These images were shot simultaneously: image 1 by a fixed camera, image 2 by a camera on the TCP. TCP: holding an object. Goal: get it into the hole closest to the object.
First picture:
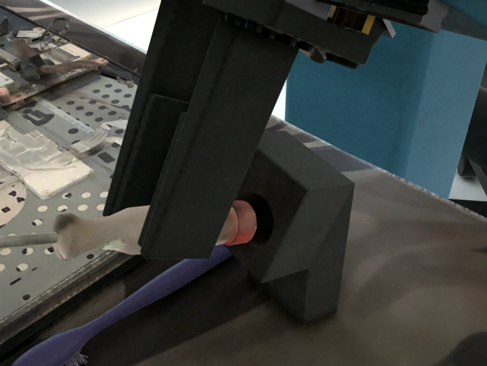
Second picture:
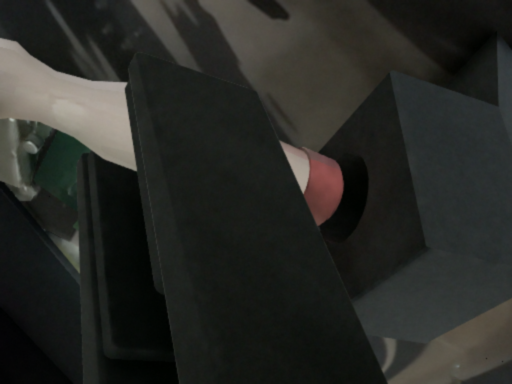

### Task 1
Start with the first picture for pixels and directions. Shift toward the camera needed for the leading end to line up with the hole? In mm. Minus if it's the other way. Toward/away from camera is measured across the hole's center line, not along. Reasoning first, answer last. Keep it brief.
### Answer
The first picture: leading end at (245, 221), hole at (252, 219)
The second picture: leading end at (325, 194), hole at (341, 197)
Let g be the gap along the axis, d the offset away from the first picture's camera, and s the offset downward in the first picture
s ≈ 0.2 mm
In the first picture it looks 2.4 mm out along the axis: 0.68 g + 0.74 d = 2.4
In the second picture it looks 3.5 mm out along the axis: 0.87 g - 0.06 d + 0.49 s = 3.5
Solving: g = 3.9 mm, d = -0.3 mm
Answer: -0.3

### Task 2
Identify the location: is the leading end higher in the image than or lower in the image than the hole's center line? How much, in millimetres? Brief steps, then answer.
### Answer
Leading end at (245, 221), hole at (252, 219)
Gap along the axis ≈ 3.8 mm
Pushed straight in, it lands at (252, 220)
Its miss has a component of 0.5 px down in the image
Scale that way ≈ 2.84 px/mm
Offset = 0.5 / 2.84 = 0.2 mm
Answer: lower, 0.2 mm

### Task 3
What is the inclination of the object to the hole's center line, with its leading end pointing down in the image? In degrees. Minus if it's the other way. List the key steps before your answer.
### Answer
Leading end at (245, 221)
50 mm back along its center line: (116, 232)
If it were straight, that would be at (127, 244)
The difference has a component of 13.6 px up in the image
At about 3.47 px/mm, that's 13.6 / 3.47 = 3.9 mm
Its rear end leans asin(3.9 / 50) = 4° that way, so its leading end points down in the image
Answer: 4

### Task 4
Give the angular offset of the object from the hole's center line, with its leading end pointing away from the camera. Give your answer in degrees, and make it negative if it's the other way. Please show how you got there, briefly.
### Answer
Leading end at (245, 221)
50 mm back along its center line: (116, 232)
If it were straight, that would be at (127, 244)
The difference has a component of 9.7 px away from the camera
At about 2.02 px/mm, that's 9.7 / 2.02 = 4.8 mm
Its rear end leans asin(4.8 / 50) = 6° that way, so its leading end points toward the camera
Answer: -6
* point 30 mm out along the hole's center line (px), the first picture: (188, 231)
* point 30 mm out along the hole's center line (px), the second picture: (207, 165)
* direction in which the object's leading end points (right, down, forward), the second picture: [0.85, 0.28, 0.45]
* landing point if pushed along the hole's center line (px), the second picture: (340, 198)

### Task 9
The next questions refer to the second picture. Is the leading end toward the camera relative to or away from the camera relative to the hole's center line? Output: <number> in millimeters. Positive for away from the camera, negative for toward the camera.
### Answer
0.2

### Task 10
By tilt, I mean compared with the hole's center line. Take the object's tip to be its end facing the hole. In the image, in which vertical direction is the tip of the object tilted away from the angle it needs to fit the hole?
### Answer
Down

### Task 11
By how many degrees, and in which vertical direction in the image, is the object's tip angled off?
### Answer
5° down
